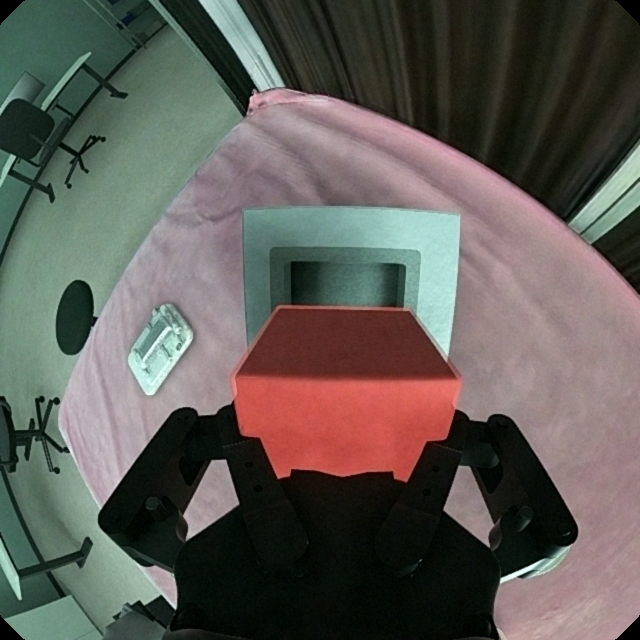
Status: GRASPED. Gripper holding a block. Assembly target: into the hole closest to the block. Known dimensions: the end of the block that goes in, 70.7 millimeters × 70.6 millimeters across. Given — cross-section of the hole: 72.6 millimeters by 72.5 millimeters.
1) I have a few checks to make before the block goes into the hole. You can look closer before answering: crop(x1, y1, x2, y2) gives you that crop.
crop(250, 180, 630, 560)
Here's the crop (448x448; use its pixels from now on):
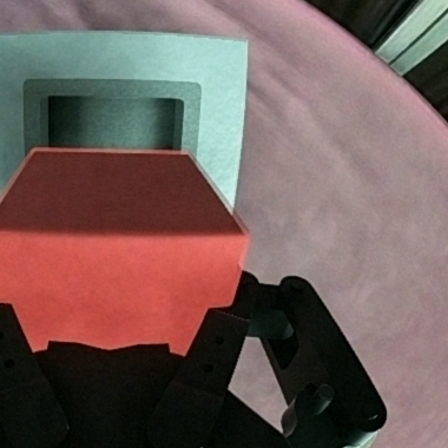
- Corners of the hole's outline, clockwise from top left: (39, 95), (184, 98), (173, 232), (43, 228)
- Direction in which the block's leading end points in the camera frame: [0.07, -0.33, 0.94]
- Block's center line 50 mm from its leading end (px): (108, 290)
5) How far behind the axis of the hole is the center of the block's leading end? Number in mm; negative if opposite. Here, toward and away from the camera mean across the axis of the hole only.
+19
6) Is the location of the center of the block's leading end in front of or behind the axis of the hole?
Behind
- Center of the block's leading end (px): (109, 221)
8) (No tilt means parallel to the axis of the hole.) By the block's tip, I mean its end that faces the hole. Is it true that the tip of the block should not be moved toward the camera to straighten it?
Yes
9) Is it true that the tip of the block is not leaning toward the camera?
No
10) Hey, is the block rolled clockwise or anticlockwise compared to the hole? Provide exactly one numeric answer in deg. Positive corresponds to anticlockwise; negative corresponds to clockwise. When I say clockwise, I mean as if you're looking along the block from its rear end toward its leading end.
0
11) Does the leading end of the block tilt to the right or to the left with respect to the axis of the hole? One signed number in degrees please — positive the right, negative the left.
0
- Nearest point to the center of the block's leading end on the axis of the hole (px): (110, 182)
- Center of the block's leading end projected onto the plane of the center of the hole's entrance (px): (109, 201)
